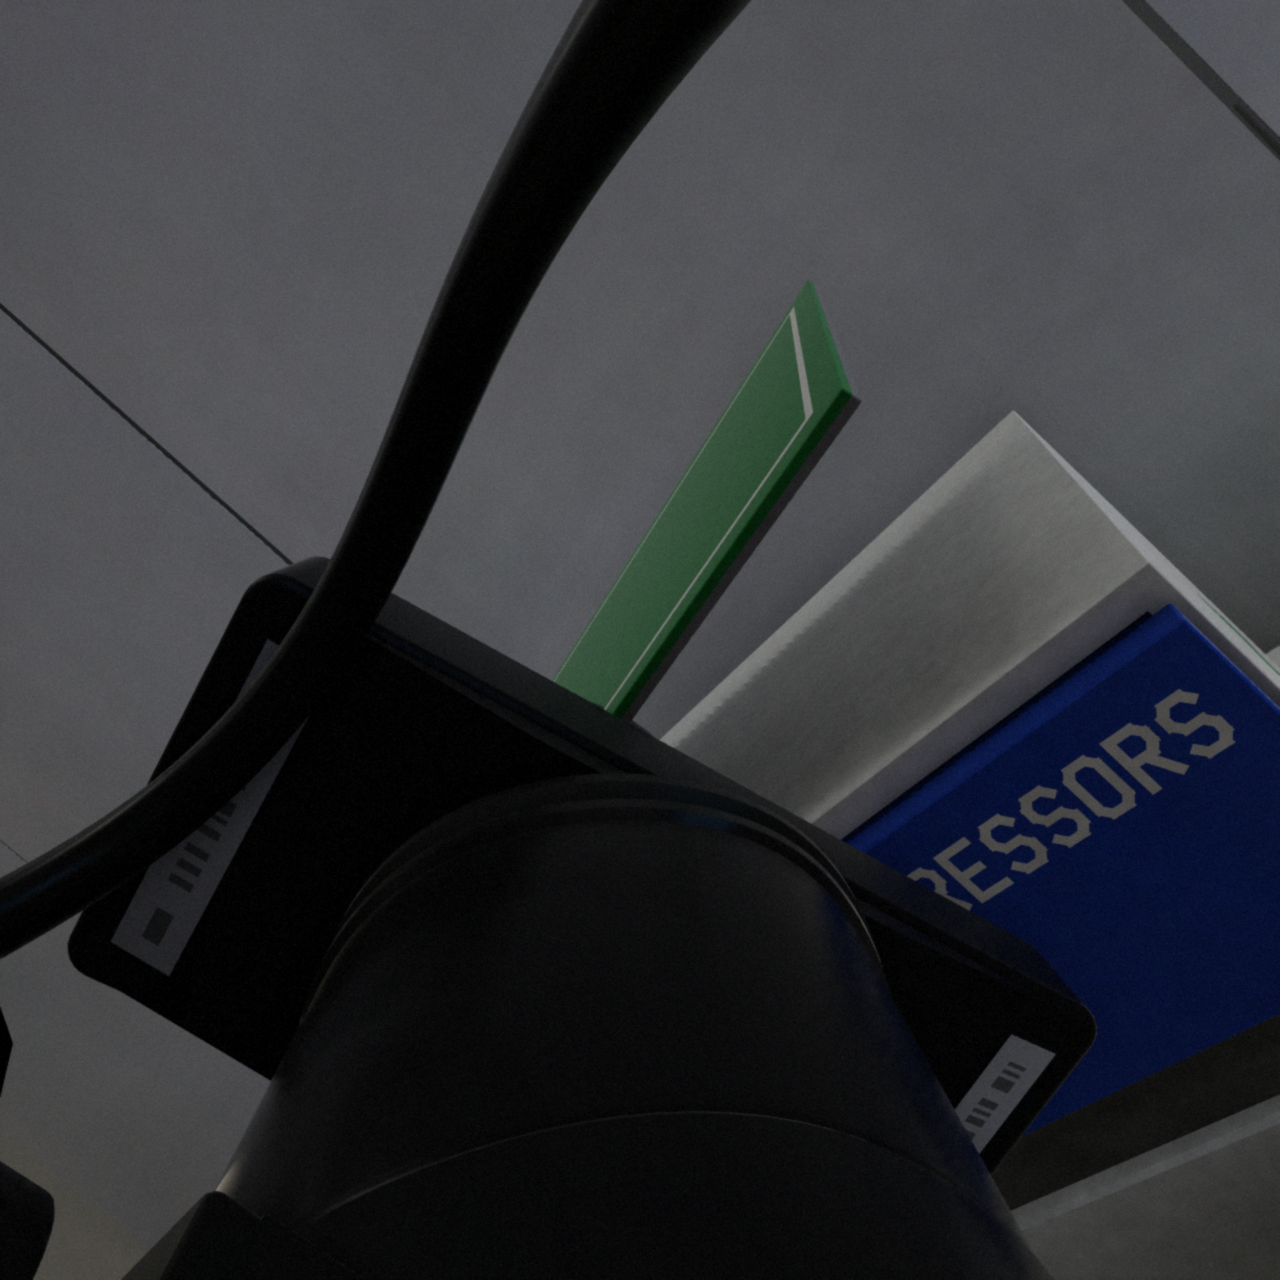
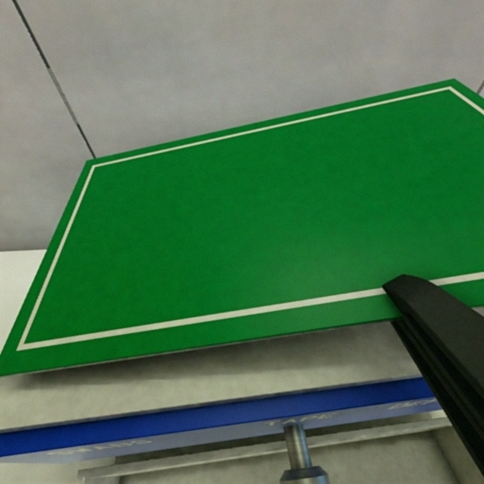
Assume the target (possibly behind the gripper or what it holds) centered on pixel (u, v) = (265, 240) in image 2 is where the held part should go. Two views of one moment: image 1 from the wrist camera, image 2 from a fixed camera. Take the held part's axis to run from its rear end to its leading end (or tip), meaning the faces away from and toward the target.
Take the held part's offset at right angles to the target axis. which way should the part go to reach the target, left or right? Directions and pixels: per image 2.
left
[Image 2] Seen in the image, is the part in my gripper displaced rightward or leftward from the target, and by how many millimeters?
Rightward, 5.2 mm
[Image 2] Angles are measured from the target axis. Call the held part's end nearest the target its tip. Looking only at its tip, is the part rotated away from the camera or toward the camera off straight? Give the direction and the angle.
Away from the camera, 12°
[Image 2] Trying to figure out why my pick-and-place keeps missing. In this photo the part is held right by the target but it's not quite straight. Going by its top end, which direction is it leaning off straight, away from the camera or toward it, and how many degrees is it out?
Toward the camera, 12°
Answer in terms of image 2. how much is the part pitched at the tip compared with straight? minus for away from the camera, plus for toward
-12°
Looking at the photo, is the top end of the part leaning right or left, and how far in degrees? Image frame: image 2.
Left, 6°
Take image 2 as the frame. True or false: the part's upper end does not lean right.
true
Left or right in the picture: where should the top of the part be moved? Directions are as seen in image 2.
Right
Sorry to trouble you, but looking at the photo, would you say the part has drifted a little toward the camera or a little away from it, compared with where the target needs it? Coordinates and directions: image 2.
toward
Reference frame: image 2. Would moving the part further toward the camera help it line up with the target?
No
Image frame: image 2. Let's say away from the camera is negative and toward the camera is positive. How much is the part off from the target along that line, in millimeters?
+9.8 mm
